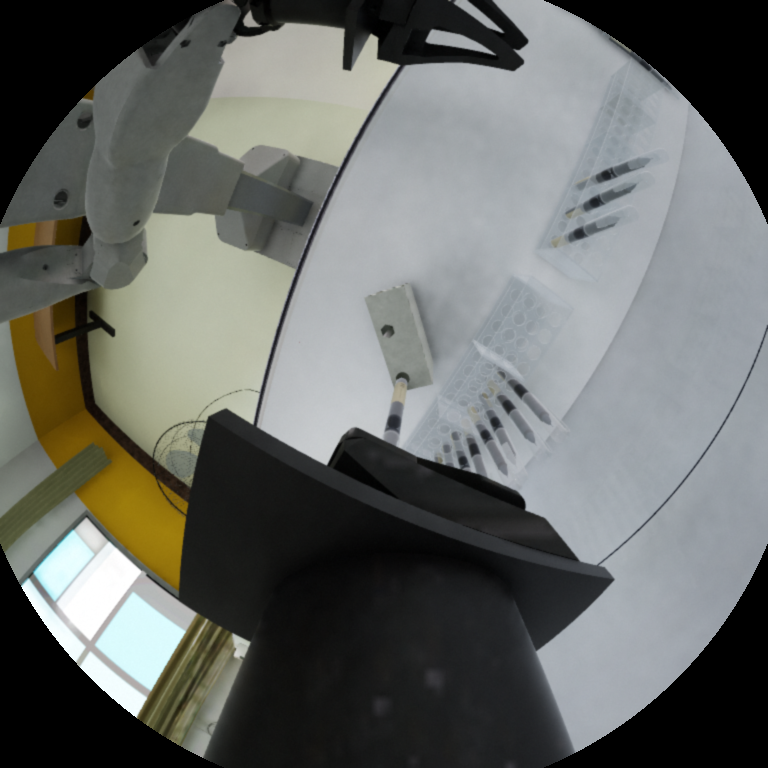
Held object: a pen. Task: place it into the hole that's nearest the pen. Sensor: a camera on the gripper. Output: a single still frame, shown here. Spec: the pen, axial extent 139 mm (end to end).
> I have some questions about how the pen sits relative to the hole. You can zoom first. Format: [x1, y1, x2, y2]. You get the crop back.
[330, 330, 430, 430]
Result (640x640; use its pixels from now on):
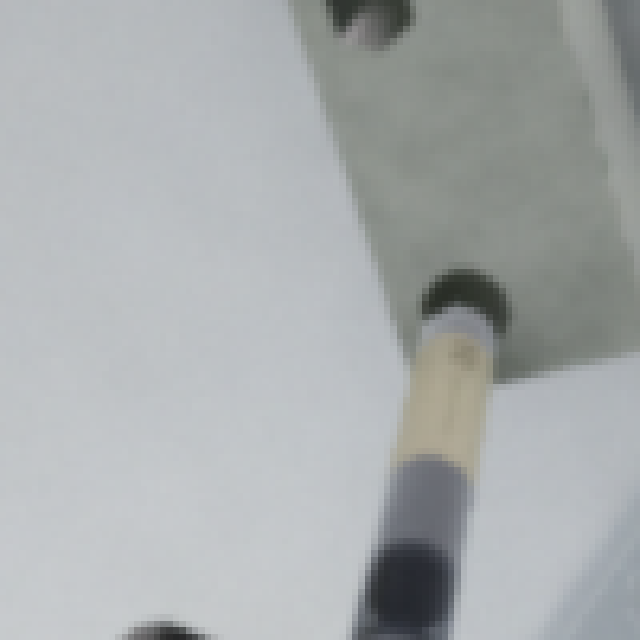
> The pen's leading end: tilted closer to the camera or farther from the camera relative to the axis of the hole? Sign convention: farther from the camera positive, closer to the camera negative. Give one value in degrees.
-2
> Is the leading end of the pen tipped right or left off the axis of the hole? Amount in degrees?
2° left
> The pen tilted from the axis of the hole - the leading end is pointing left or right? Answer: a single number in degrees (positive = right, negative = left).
-2
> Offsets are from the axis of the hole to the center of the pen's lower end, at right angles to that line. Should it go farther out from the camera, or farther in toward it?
Farther in toward the camera, 2.3 mm.
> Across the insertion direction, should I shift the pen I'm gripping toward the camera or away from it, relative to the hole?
I should shift it toward the camera.
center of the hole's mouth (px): [465, 311]
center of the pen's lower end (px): [460, 333]
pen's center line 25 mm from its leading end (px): [443, 419]
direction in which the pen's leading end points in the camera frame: [0.13, -0.42, 0.90]
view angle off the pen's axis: 25°
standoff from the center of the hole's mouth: 0.21 cm
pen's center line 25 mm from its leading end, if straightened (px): [437, 411]
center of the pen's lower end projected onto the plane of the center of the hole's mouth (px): [461, 327]
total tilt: 3°
